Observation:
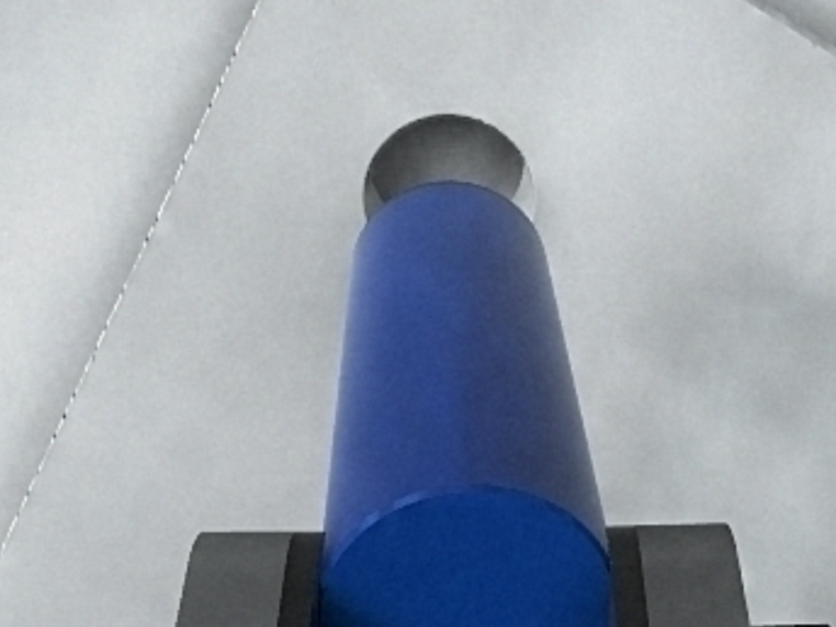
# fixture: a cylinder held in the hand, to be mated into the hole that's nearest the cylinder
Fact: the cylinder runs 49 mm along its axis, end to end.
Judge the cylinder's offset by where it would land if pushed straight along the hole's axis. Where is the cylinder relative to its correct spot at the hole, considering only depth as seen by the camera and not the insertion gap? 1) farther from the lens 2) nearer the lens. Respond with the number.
2
